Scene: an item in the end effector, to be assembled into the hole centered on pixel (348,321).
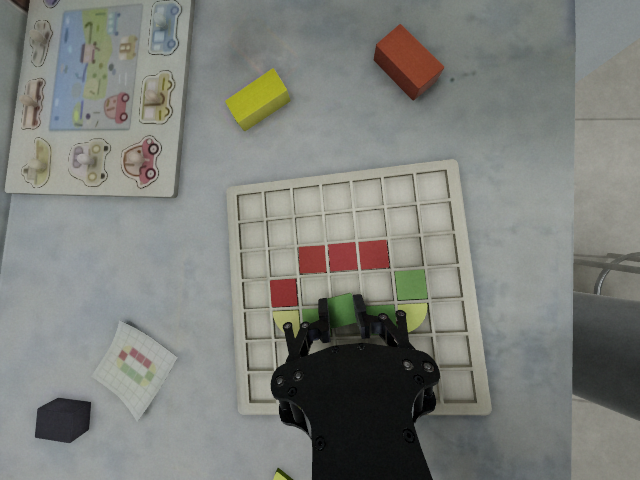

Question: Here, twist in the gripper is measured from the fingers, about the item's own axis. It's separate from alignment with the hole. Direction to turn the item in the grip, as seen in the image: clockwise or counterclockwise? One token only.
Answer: clockwise

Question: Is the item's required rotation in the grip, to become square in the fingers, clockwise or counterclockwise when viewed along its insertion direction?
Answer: Clockwise

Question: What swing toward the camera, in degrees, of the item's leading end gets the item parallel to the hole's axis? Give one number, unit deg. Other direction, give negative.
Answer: +3

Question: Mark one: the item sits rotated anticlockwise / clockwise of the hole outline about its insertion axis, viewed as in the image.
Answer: anticlockwise

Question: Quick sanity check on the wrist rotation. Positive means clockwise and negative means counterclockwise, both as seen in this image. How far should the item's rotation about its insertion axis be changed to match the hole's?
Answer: 10°

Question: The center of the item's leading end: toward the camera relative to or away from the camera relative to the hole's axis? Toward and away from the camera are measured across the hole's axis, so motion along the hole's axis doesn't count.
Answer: Toward

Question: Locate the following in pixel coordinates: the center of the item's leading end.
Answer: (341, 309)

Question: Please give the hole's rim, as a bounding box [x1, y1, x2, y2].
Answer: [332, 306, 364, 336]

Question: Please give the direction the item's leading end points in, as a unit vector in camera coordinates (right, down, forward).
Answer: [0.05, 0.10, 0.99]

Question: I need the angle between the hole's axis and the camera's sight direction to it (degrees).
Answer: 20

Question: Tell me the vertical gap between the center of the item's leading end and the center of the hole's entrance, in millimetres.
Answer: 3

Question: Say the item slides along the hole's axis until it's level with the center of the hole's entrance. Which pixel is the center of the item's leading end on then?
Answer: (341, 308)
